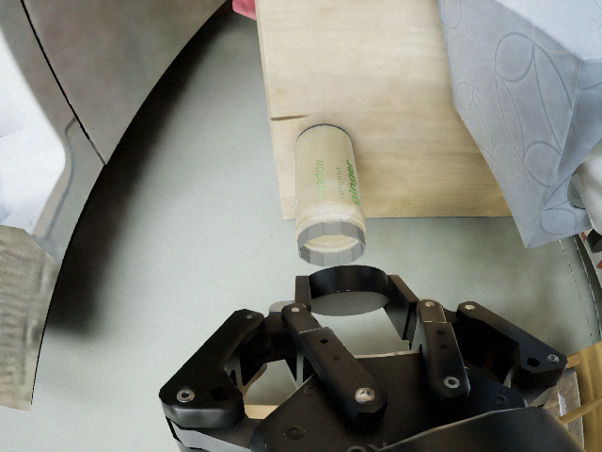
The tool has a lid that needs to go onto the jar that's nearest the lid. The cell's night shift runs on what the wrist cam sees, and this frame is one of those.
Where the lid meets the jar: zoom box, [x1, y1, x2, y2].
[300, 200, 480, 380]
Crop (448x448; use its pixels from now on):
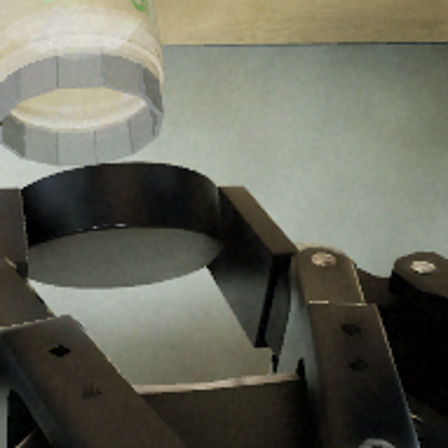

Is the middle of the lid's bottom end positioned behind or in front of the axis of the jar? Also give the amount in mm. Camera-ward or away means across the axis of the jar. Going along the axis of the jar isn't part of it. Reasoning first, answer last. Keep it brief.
Leading end at (113, 204), jar at (79, 129)
Gap along the axis ≈ 22.2 mm
Pushed straight on, it lands at (107, 122)
Its miss has a component of 4.5 px toward the viewer
Scale that way ≈ 1.95 px/mm
Offset = 4.5 / 1.95 = 2.3 mm
Final answer: In front, 2.3 mm

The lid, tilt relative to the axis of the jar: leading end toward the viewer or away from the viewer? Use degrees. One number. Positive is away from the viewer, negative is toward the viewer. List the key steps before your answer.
If it were straight, the lid would be seen about 67° from end-on
It's seen about 69° from end-on
Its rear end leans 69 - 67 = 2° away from the viewer, so its leading end points toward the viewer
Final answer: -2
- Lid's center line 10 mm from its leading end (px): (116, 245)
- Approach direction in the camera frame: [0.00, -0.83, 0.56]
